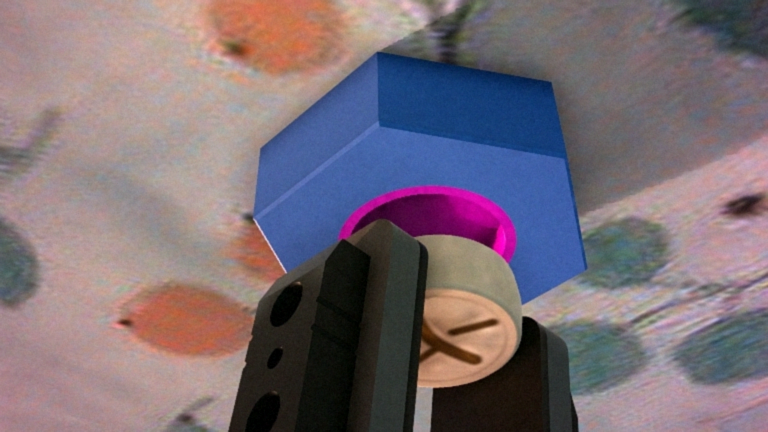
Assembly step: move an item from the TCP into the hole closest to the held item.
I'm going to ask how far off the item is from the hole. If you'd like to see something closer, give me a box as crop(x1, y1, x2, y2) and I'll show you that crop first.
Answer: crop(230, 20, 610, 400)
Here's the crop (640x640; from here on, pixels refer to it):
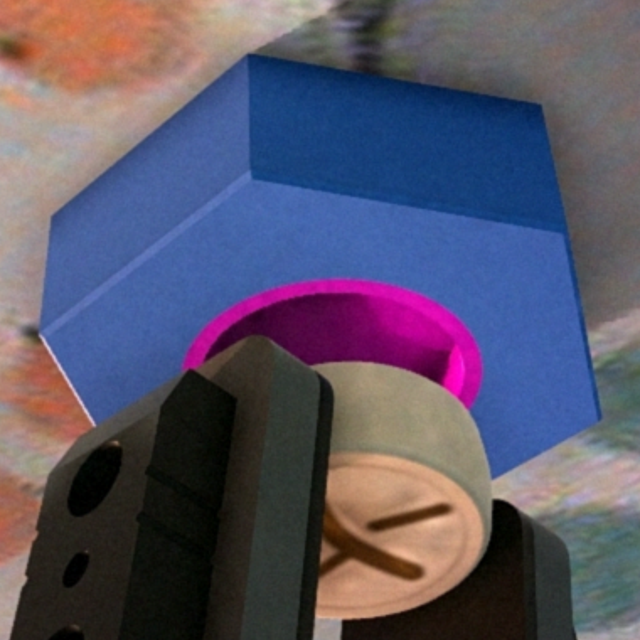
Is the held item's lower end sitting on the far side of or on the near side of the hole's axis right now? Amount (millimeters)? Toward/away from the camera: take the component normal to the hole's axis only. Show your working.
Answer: Leading end at (345, 451), hole at (331, 382)
Gap along the axis ≈ 13.2 mm
Pushed straight in, it lands at (337, 341)
Its miss has a component of 40.4 px to the near side
Scale that way ≈ 6.57 px/mm
Offset = 40.4 / 6.57 = 6.1 mm
=> near side, 6.1 mm
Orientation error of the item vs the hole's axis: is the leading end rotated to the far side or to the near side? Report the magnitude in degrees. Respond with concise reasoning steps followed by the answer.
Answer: If it were straight, the item would be seen about 53° from end-on
It's seen about 49° from end-on
Its rear end leans 53 - 49 = 4° to the near side, so its leading end points to the far side
=> far side, 4 degrees
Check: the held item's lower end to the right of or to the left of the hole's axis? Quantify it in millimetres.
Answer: right, 0.9 mm
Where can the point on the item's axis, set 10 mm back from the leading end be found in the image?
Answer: (349, 539)
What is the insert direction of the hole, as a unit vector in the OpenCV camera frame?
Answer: [-0.02, -0.75, 0.66]
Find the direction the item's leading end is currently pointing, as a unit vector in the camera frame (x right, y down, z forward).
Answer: [0.00, -0.70, 0.71]
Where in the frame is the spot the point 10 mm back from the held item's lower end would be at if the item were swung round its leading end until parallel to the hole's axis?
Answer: (351, 544)
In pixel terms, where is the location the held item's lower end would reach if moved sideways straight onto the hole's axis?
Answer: (338, 491)
